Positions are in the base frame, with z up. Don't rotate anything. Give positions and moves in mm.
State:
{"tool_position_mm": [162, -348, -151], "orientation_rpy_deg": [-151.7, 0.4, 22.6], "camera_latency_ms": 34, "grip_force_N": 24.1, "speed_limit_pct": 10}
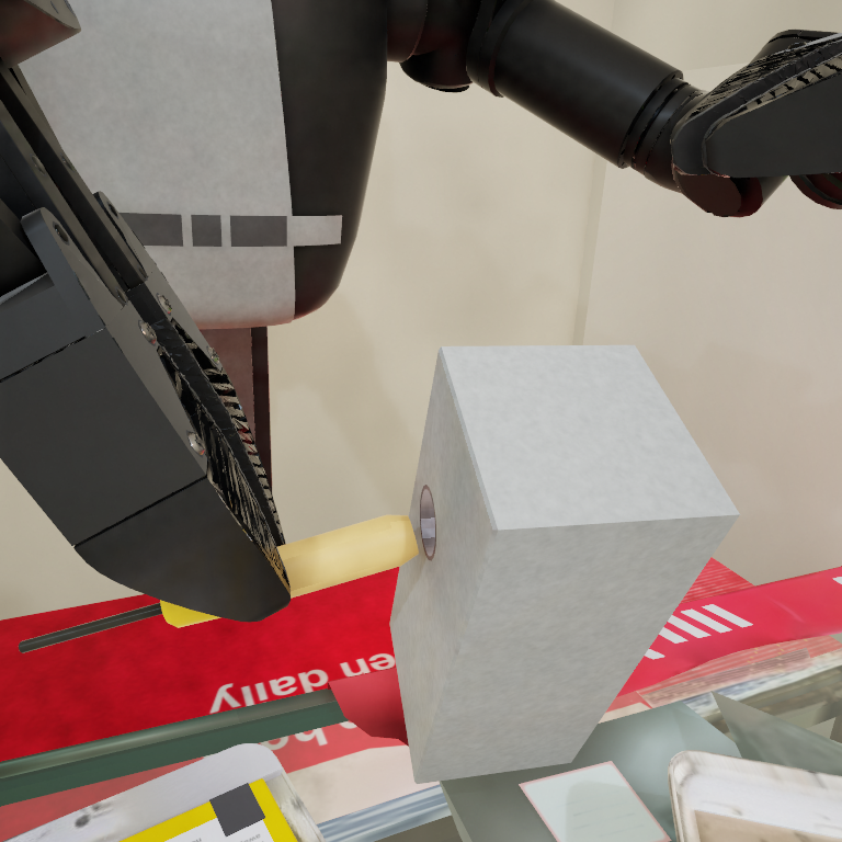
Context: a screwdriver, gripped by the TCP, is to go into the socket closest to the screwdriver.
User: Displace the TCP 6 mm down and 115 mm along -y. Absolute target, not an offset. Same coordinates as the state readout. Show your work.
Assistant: Now at [162, -348, -151]
Move by [0, -115, -6]
x: 162 + 0 = 162
y: -348 - 115 = -463
z: -151 - 6 = -157
Answer: [162, -463, -157]
